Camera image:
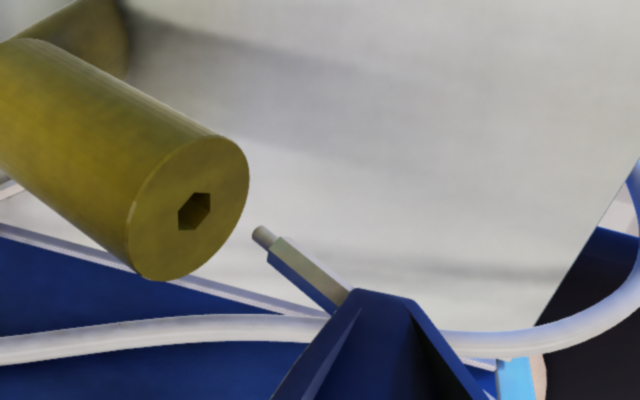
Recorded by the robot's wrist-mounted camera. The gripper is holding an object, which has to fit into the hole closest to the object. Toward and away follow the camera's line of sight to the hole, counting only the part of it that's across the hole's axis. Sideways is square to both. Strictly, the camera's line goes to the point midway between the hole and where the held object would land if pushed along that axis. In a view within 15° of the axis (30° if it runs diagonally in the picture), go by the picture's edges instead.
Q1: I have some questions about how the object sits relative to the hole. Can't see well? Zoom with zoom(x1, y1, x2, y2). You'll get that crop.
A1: zoom(110, 90, 420, 400)
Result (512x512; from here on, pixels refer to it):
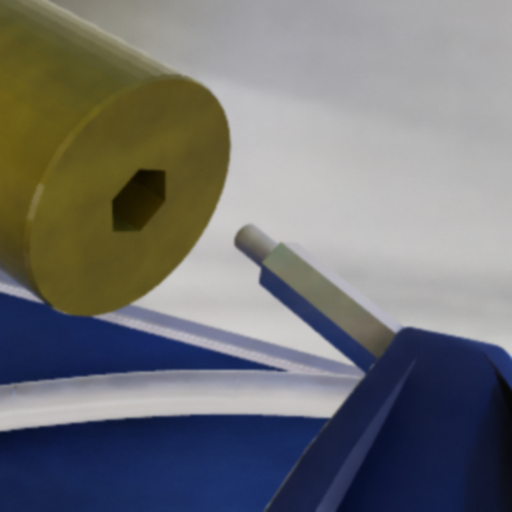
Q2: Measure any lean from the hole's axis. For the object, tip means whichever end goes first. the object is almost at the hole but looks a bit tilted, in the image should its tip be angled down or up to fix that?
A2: its tip should be angled down.
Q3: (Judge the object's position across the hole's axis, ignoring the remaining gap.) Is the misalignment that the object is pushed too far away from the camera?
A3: No
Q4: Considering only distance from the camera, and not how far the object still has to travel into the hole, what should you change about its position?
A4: Move it farther from the camera
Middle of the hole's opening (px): (139, 200)
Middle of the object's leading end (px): (243, 234)
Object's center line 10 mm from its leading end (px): (312, 291)
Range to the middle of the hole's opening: 10.8 cm
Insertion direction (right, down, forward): [-0.78, -0.43, 0.45]
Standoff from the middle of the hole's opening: 14.3 mm
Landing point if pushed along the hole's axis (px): (145, 174)
